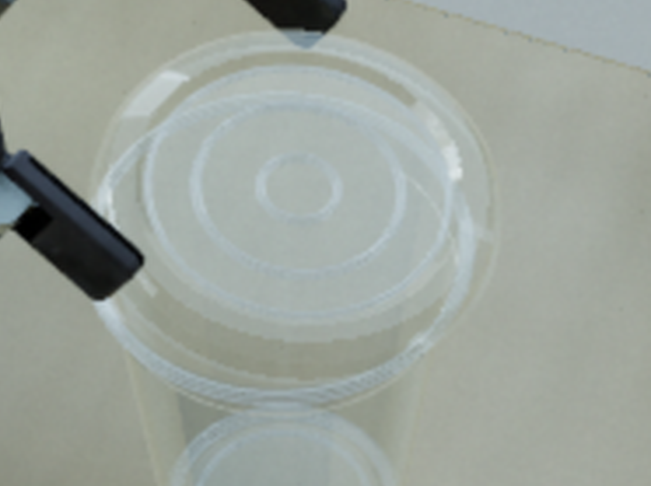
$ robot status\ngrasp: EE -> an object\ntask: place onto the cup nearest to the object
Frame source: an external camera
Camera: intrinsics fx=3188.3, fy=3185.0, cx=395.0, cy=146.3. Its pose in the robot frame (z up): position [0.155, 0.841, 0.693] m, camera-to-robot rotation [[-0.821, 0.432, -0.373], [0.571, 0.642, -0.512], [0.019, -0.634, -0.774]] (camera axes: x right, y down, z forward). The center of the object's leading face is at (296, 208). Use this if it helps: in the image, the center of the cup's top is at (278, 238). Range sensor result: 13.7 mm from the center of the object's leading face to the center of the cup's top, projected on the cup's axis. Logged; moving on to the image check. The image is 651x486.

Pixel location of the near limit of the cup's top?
(280, 400)
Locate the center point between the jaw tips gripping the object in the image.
(268, 185)
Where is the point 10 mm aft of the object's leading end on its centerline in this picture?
(299, 183)
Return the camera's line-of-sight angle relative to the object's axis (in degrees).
35
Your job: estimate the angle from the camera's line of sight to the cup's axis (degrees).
38
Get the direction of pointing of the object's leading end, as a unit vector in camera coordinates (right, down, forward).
[-0.11, 0.58, 0.80]
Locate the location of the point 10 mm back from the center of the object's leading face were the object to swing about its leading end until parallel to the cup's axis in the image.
(295, 181)
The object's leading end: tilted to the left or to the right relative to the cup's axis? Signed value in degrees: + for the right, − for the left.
-5
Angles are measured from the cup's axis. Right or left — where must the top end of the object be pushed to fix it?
It must be pushed to the left.
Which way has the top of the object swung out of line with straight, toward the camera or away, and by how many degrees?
Toward the camera, 3°
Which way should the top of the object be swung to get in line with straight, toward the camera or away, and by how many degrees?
Away from the camera, 3°
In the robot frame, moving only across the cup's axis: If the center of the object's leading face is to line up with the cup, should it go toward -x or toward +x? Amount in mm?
2.5 mm +x
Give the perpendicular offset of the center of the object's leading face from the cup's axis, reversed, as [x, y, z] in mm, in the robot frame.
[2.5, -3.7, 0.0]
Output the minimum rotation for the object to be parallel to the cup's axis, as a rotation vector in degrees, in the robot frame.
[6, 3, 0]
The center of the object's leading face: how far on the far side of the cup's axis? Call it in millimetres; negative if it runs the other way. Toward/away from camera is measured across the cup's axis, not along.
-1.7
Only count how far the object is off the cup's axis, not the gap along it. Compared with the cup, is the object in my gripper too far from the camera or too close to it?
It's too close to the camera.
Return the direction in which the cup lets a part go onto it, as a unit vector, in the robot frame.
[0.00, 0.00, -1.00]
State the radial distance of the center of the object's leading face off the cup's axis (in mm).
4.5
